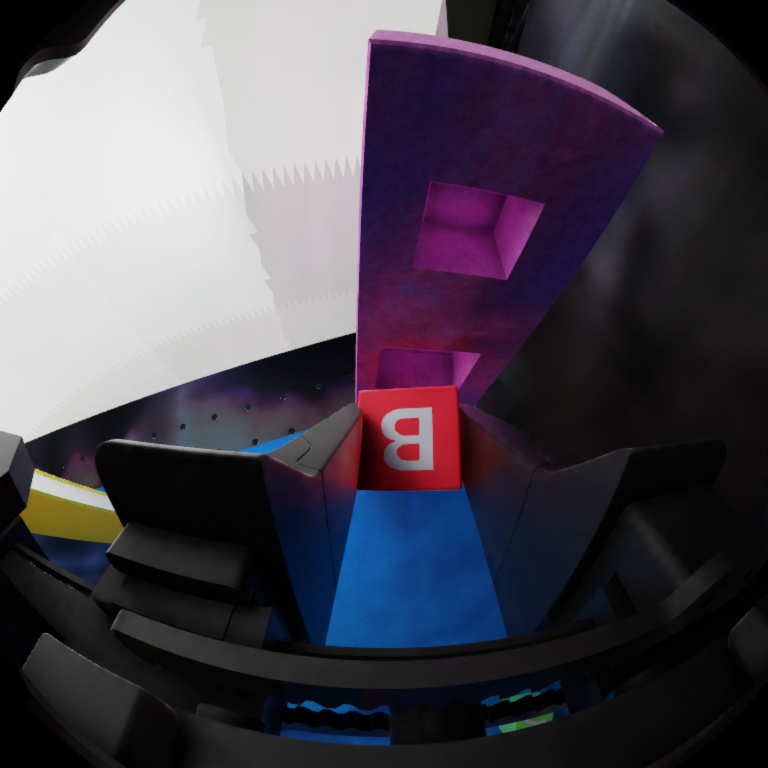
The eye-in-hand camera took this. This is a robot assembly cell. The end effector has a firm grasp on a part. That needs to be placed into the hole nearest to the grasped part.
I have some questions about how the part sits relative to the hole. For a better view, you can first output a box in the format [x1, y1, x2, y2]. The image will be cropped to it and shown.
[270, 290, 530, 550]
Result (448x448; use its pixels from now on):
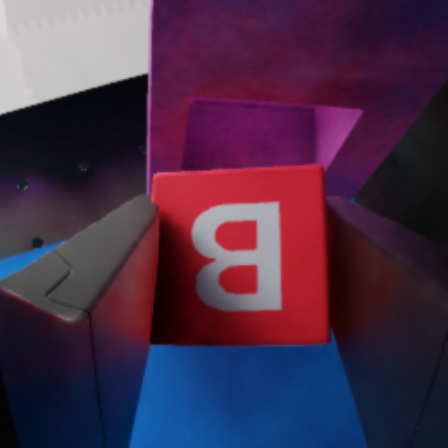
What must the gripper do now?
Tilt the part's rear end 7° nearer to the camera, pivoting on its leading end. Twist it 16° clockwise, as seen from its rear end. Shift the part 3.5 mm to the right and 1.5 mm nearer to the camera. Then push it straight in.
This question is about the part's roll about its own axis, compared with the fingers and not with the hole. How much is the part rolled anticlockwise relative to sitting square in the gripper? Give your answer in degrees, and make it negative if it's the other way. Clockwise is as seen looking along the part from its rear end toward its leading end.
13
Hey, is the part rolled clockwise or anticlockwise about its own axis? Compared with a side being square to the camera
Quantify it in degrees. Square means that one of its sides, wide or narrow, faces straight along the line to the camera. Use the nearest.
Anticlockwise, 7°
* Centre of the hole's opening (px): x=263, y=144
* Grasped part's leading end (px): x=247, y=190
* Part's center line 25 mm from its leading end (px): x=248, y=320
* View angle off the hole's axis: 62°
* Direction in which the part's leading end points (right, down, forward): [0.01, -0.95, 0.32]
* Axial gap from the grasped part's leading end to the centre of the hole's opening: 9.4 mm
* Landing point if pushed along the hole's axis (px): x=246, y=148
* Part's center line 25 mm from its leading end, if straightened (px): x=247, y=318
